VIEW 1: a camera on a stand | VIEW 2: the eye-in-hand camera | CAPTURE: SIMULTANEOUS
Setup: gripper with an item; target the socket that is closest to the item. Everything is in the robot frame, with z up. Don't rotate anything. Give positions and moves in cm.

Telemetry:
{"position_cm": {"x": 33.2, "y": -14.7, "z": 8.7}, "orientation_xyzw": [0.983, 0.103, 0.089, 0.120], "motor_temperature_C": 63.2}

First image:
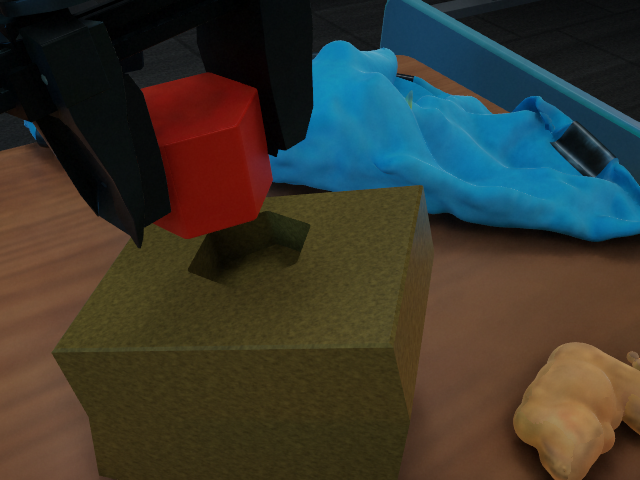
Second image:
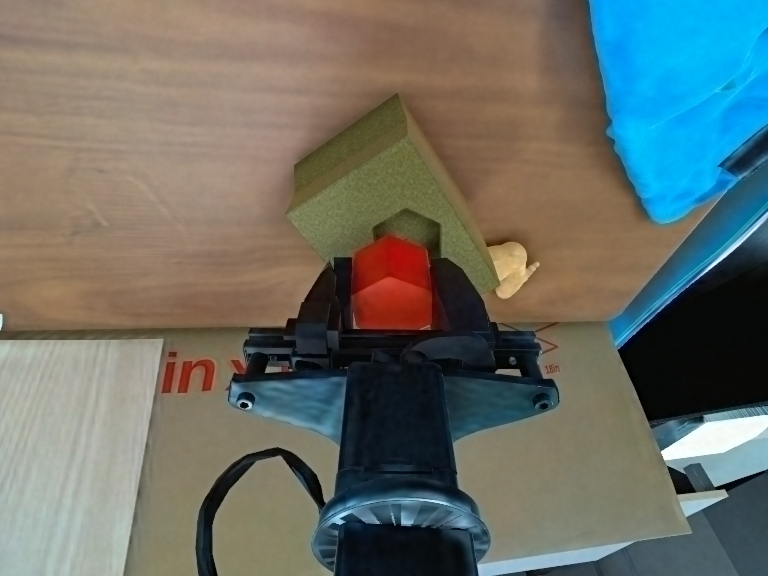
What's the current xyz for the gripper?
{"x": 33.2, "y": -14.7, "z": 8.7}
